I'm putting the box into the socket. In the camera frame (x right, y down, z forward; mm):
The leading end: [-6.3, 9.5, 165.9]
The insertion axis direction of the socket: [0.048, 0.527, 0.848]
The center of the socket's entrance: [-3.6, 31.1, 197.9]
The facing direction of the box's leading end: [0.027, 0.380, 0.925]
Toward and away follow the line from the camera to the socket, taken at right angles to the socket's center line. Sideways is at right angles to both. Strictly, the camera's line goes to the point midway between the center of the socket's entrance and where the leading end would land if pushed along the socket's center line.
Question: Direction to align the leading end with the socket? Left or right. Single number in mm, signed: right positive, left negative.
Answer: +1

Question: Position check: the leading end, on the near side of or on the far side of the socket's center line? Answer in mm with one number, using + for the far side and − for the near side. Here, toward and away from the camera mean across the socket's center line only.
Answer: +2

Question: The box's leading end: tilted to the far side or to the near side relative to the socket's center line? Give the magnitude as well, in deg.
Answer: far side, 10°
